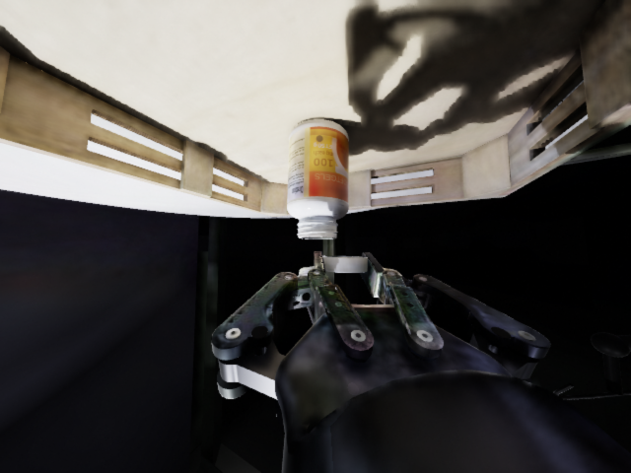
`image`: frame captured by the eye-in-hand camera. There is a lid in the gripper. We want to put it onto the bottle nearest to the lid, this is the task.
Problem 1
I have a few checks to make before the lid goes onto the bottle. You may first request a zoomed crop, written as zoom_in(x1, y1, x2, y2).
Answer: zoom_in(260, 160, 400, 300)
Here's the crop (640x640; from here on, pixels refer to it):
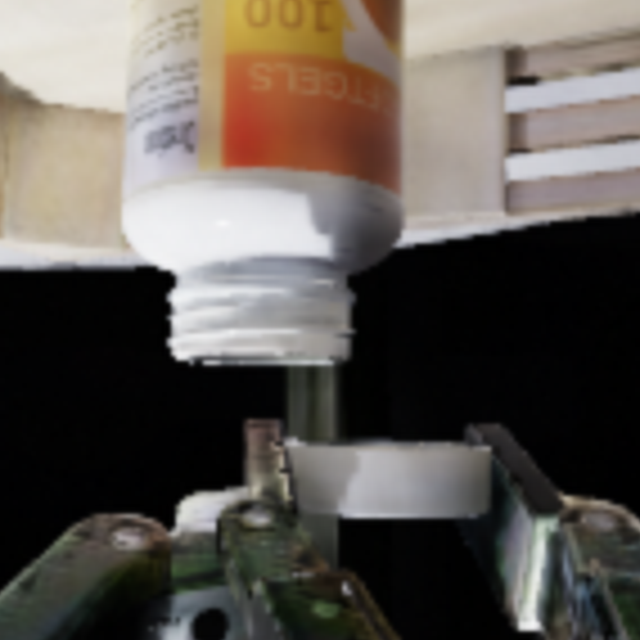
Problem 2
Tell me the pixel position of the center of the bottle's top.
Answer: (261, 359)
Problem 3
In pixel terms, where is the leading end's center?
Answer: (380, 443)
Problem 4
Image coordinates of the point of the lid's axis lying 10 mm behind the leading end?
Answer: (380, 497)
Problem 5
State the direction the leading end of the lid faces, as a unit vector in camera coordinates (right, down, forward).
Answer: [0.02, -1.00, 0.07]
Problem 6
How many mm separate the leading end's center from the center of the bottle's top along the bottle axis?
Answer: 16.1 mm
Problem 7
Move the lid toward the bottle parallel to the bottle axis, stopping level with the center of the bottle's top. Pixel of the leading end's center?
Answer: (381, 357)
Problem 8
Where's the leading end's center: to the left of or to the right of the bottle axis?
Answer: Right
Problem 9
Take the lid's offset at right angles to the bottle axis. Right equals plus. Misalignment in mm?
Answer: 23.1 mm
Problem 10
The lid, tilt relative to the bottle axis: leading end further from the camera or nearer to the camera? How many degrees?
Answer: Nearer, 1°
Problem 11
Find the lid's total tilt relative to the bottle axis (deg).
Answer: 1°
